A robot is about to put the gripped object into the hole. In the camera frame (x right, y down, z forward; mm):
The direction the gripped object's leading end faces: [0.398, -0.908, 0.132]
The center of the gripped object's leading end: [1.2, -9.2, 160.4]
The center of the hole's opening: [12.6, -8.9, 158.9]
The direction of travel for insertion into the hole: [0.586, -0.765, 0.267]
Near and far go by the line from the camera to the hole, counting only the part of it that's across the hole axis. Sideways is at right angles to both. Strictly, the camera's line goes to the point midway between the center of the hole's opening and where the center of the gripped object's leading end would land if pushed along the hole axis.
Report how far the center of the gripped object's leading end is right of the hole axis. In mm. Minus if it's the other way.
-9
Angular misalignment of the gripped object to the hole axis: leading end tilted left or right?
left
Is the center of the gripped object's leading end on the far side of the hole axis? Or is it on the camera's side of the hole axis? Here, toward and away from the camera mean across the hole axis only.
far side
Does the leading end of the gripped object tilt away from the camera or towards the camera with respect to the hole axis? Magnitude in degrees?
8° towards
